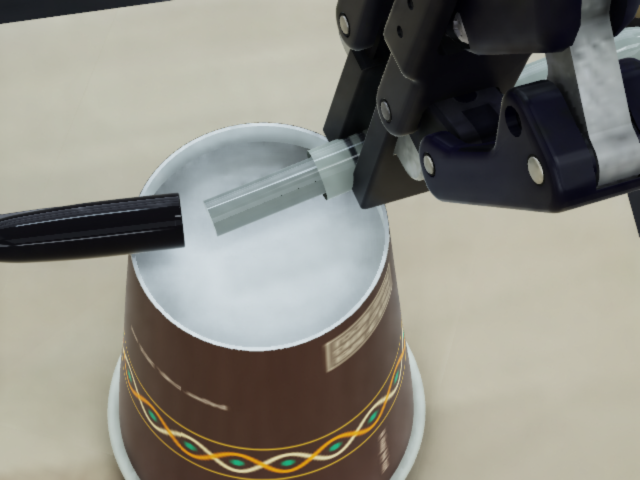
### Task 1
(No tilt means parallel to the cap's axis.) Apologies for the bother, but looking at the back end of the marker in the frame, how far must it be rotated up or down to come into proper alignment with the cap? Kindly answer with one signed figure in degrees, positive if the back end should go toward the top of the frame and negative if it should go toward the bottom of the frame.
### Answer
-15°
